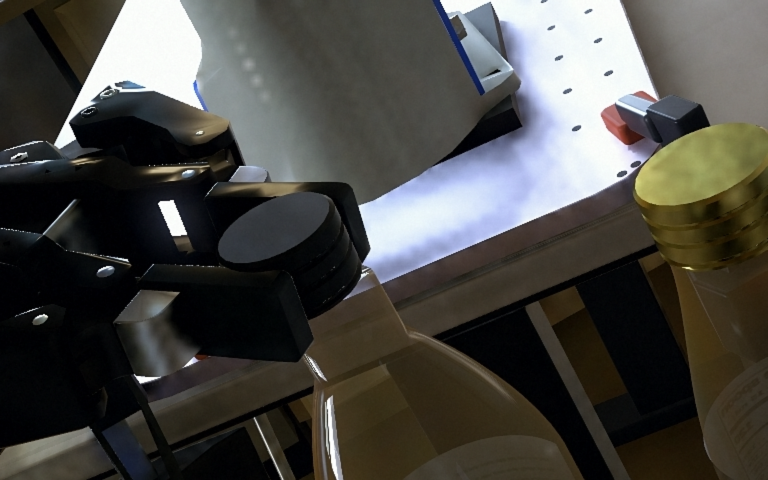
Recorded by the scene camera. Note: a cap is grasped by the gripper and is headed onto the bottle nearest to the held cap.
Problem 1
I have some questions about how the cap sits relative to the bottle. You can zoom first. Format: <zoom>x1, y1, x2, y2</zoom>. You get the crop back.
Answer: <zoom>160, 180, 400, 420</zoom>
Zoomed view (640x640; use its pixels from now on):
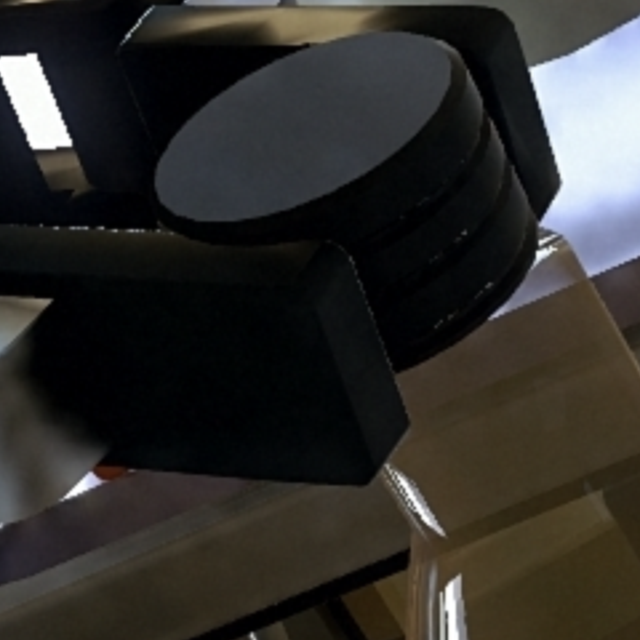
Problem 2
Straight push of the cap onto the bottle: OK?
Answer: No. Tilt the cap's top 4° left and 3° farther from the camera, pivoting on its leading end. Shift the cap 3.6 mm right and 1.5 mm closer to the camera. Then slide it straight on.
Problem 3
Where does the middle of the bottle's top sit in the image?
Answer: [447, 315]
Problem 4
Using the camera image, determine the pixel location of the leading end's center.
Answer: [384, 290]
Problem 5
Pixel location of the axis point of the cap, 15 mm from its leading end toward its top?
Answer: [316, 153]
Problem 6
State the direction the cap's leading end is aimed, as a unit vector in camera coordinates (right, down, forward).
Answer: [0.36, 0.80, 0.48]
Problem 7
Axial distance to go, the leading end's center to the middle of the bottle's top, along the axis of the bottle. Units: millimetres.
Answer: 4.6 mm
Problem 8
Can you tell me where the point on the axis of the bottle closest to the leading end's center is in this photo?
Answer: [423, 275]
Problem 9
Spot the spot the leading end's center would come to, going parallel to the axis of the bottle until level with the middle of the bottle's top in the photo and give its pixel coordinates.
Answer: [408, 330]
